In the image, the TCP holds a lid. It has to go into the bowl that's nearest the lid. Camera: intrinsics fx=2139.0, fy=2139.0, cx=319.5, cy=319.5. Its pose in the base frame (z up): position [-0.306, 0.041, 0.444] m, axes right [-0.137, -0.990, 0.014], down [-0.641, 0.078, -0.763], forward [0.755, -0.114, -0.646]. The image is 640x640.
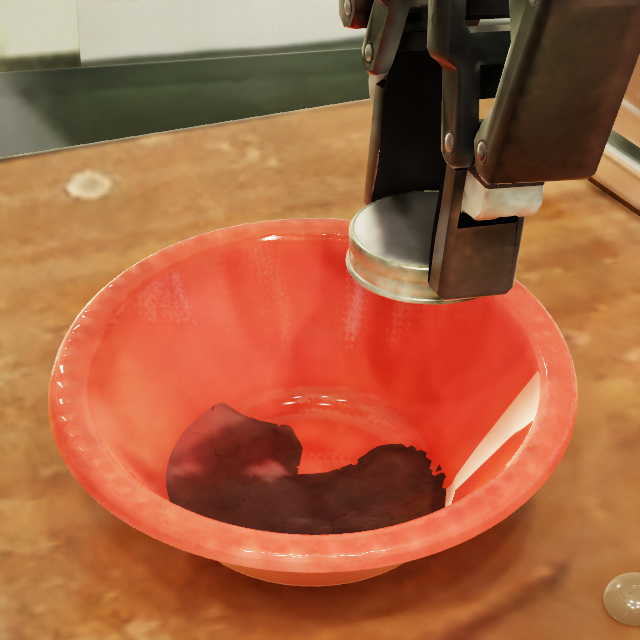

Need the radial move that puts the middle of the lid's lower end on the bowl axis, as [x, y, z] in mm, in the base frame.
[6.9, 30.5, 0.0]
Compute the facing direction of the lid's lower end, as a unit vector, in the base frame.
[-0.15, 0.00, -0.99]
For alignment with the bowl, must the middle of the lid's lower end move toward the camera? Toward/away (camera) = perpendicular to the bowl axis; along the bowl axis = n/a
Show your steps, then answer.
Lower end at [430, 262], bowl at [311, 369]
Gap along the axis ≈ 40.6 mm
Pushed straight in, it lands at [423, 377]
Its miss has a component of 3.2 px toward the camera
Scale that way ≈ 2.39 px/mm
Offset = 3.2 / 2.39 = 1.3 mm
Answer: No
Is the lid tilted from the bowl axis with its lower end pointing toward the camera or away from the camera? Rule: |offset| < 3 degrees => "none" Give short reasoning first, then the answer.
If it were straight, the lid would be seen about 51° from end-on
It's seen about 60° from end-on
Its upper end leans 60 - 51 = 9° away from the camera, so its lower end points toward the camera
Answer: Toward
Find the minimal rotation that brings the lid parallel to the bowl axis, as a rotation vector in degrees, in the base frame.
[0, -9, 0]
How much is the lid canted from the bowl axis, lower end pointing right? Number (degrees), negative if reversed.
2
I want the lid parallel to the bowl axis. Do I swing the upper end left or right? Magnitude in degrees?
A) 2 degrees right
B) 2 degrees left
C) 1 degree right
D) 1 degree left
A
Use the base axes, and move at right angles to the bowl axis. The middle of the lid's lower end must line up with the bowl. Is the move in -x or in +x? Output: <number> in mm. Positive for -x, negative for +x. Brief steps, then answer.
Move right ≈ -31.2 mm, along [-0.18, -0.98, 0.00]
Move away from the camera ≈ 1.3 mm, along [0.98, -0.18, 0.00]
x: -31.2 × -0.18 + 1.3 × 0.98 = 6.9 mm
Answer: -6.9
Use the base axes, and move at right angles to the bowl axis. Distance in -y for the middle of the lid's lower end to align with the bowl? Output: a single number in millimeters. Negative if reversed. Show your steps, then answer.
Move right ≈ -31.2 mm, along [-0.18, -0.98, 0.00]
Move away from the camera ≈ 1.3 mm, along [0.98, -0.18, 0.00]
y: -31.2 × -0.98 + 1.3 × -0.18 = 30.3 mm
Answer: -30.3
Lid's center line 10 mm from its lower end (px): [431, 229]
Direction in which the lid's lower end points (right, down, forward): [0.01, 0.85, 0.52]
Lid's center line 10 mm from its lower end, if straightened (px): [432, 233]
